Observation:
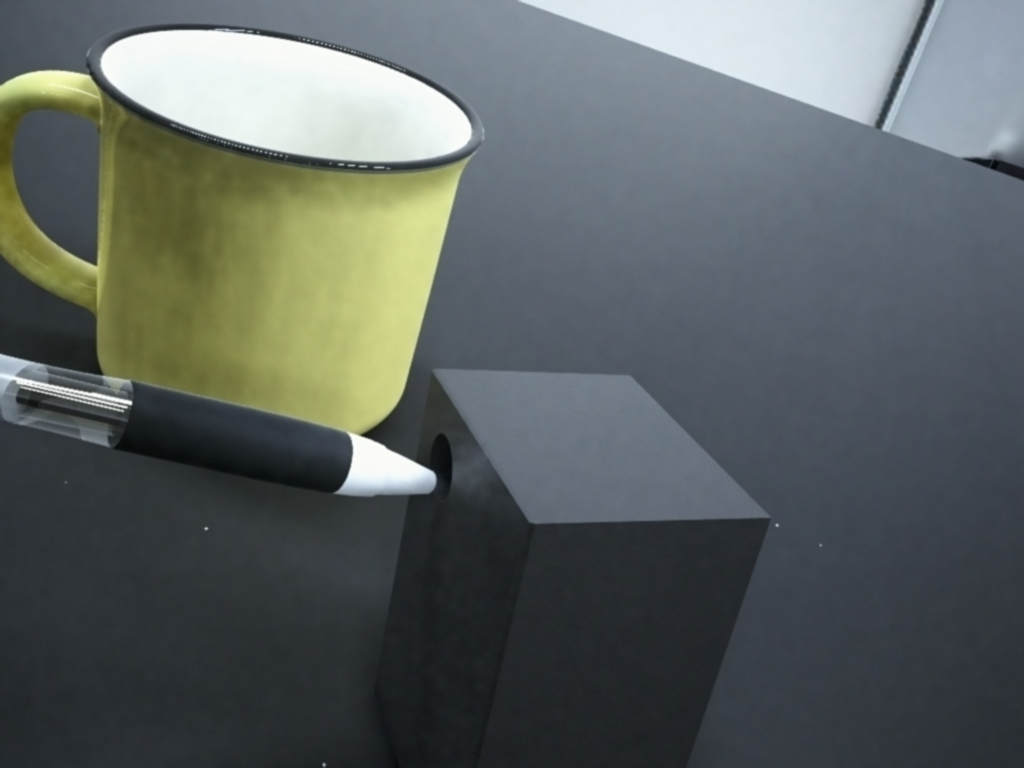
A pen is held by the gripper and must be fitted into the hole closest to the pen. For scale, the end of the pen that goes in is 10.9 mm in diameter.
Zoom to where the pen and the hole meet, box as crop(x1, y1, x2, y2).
crop(190, 330, 510, 650)
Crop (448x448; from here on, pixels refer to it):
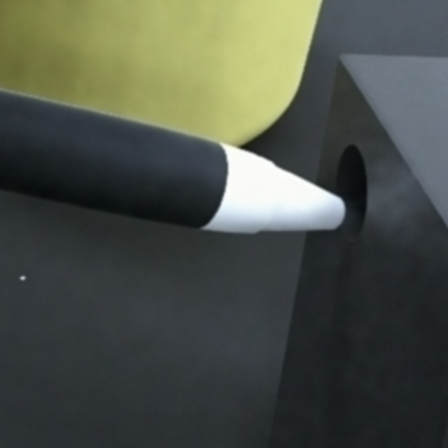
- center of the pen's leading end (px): (337, 213)
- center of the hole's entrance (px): (351, 192)
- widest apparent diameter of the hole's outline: 97 px
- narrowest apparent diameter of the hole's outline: 32 px
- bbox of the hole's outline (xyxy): [335, 144, 367, 241]
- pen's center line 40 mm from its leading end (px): (30, 145)
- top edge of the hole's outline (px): (351, 144)
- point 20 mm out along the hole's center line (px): (191, 193)
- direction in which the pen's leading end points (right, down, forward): [0.80, 0.24, 0.56]
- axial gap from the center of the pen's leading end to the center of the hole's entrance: 1.5 mm
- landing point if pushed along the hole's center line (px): (349, 213)

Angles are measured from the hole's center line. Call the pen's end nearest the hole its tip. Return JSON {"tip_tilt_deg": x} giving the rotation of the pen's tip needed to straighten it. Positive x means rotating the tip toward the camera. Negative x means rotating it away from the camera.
{"tip_tilt_deg": 13}

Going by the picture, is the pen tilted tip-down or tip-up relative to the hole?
tip-down

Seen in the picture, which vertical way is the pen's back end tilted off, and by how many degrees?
Up, 11°
